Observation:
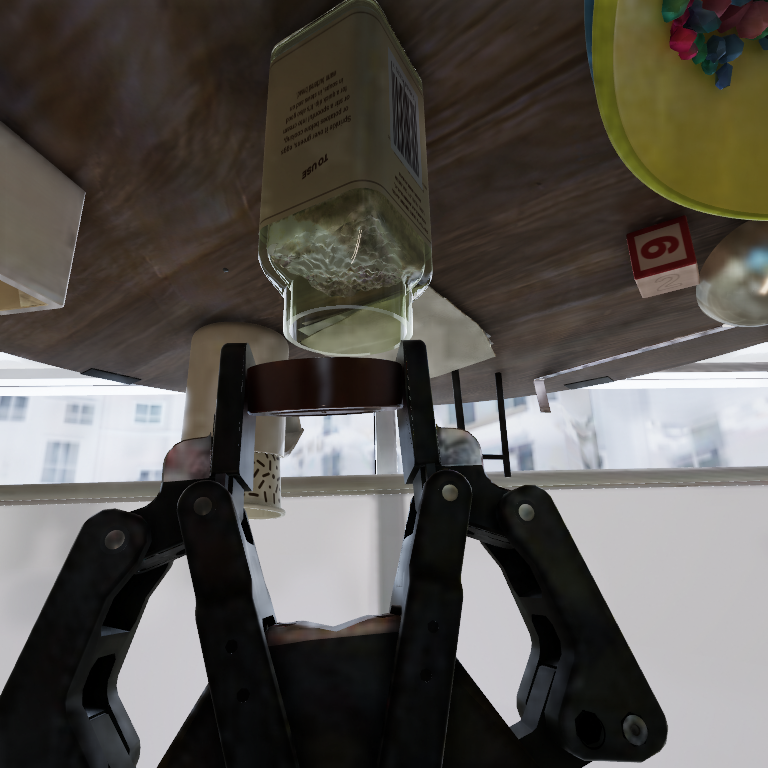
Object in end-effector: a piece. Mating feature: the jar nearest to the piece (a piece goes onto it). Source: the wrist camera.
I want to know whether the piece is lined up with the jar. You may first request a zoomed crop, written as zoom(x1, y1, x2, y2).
zoom(140, 200, 480, 540)
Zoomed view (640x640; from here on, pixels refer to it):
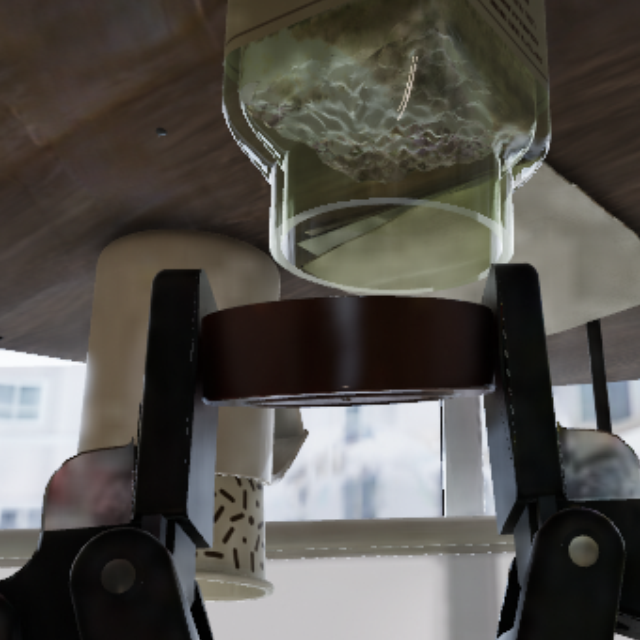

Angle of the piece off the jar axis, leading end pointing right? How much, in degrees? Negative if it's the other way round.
-3

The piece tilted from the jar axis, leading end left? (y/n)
Yes

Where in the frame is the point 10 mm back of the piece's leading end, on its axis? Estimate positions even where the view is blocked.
(351, 383)

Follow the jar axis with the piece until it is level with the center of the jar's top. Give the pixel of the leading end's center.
(350, 251)

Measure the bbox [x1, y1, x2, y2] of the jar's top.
[269, 197, 513, 293]

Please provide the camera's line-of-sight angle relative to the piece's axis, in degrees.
82°

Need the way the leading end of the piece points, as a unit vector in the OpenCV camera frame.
[-0.05, -0.99, 0.10]

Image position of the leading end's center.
(349, 318)

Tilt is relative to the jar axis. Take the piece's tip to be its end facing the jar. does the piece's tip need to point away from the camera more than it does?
yes

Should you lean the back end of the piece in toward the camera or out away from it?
toward

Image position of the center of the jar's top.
(392, 252)

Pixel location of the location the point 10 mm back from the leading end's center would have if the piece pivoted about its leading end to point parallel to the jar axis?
(348, 381)

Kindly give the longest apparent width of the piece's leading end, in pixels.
293 px

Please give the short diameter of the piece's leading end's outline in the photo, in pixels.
40 px

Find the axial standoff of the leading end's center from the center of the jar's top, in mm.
11.2 mm
